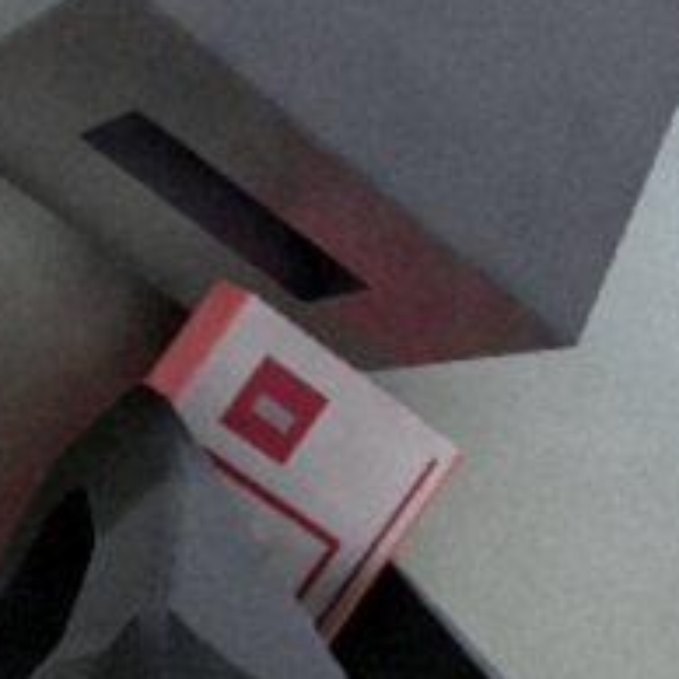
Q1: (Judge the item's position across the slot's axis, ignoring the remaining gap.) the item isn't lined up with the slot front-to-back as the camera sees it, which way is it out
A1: back, away from the camera
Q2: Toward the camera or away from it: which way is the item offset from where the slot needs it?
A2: Away
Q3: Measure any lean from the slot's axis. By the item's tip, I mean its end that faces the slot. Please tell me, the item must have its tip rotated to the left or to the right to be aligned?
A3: To the left.
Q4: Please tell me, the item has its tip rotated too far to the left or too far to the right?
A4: Too far to the right.
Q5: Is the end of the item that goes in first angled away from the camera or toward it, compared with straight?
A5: toward
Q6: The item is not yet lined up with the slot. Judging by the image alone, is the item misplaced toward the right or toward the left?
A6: Toward the right
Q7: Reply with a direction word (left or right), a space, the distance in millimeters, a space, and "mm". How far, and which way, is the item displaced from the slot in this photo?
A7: right 18 mm
